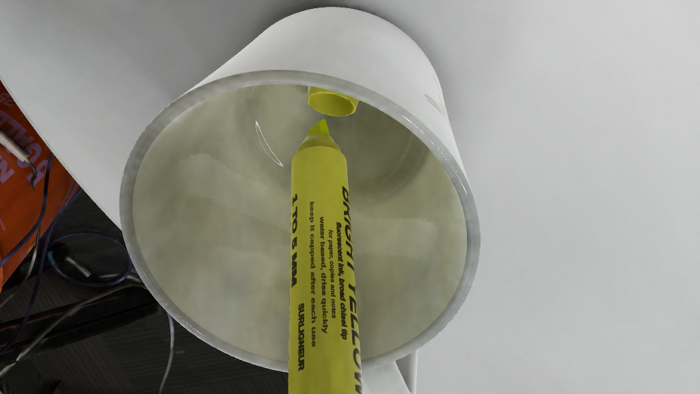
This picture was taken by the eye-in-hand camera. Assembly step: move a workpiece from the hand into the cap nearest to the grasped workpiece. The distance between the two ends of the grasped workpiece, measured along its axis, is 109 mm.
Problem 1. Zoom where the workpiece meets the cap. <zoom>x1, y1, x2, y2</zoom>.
<zoom>200, 20, 420, 240</zoom>
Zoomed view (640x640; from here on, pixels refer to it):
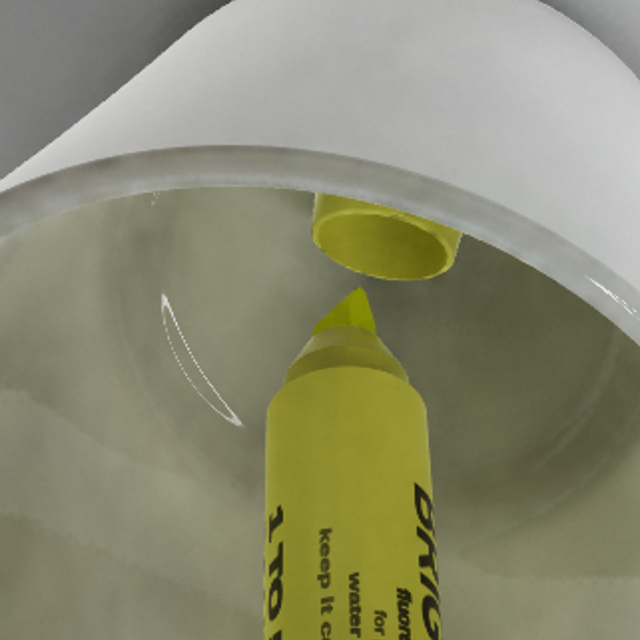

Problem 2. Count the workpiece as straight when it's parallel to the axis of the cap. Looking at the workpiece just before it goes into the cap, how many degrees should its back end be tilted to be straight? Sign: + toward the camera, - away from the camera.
-18°

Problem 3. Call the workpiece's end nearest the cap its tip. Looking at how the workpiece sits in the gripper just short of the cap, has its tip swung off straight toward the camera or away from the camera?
Its tip has swung 18° away from the camera.

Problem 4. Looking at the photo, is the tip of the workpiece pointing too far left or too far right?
It's pointing too far left.

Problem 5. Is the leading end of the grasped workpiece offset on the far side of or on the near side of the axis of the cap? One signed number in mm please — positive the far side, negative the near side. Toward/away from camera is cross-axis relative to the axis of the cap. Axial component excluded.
-8.9

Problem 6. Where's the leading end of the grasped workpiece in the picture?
[347, 295]

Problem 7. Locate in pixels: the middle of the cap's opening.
[382, 247]

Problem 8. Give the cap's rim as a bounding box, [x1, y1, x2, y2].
[317, 213, 447, 278]

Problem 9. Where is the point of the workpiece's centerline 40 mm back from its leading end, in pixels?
[356, 618]

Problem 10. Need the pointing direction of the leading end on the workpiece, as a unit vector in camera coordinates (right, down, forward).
[-0.05, -0.81, 0.58]

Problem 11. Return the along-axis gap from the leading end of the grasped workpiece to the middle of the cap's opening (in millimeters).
10.9 mm

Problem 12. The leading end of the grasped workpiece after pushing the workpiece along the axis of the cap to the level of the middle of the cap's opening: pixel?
[367, 204]
